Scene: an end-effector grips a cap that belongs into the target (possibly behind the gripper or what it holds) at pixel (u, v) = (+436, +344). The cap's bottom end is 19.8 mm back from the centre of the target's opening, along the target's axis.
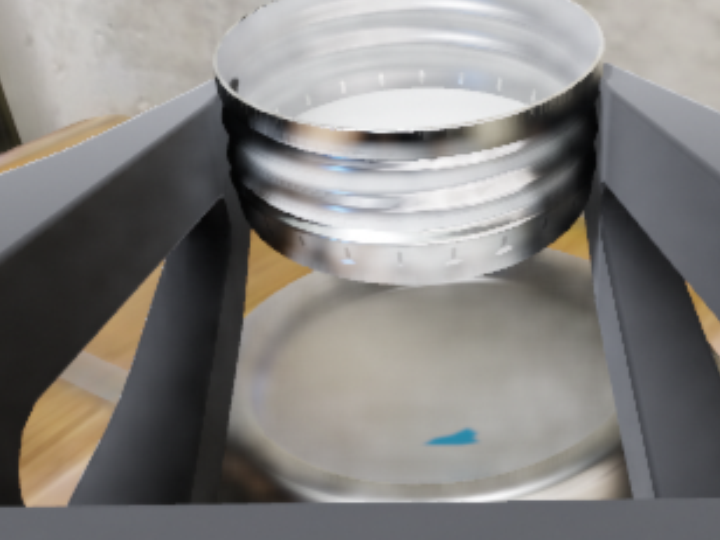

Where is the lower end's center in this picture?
(414, 184)
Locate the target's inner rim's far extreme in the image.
(424, 250)
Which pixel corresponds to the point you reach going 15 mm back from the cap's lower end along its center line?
(407, 56)
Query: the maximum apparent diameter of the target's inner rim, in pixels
399 px
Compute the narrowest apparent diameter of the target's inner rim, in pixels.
226 px
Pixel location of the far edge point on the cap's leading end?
(405, 105)
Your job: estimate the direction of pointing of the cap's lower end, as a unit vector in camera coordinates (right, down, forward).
[0.07, 0.89, 0.45]
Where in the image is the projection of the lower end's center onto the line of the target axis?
(417, 185)
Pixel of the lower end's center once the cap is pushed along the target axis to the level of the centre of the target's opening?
(433, 342)
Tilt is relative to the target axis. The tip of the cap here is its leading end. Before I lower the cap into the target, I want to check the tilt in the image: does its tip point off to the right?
No
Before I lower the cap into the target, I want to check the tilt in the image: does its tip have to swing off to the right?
Yes
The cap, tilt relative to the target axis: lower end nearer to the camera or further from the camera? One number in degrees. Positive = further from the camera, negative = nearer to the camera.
7
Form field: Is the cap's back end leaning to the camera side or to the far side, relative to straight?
The back end leans 7° to the camera side.
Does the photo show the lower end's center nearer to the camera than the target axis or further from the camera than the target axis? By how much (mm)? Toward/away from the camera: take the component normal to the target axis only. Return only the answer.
0 mm
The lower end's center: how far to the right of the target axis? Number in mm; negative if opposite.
0
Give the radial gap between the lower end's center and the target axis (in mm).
1 mm
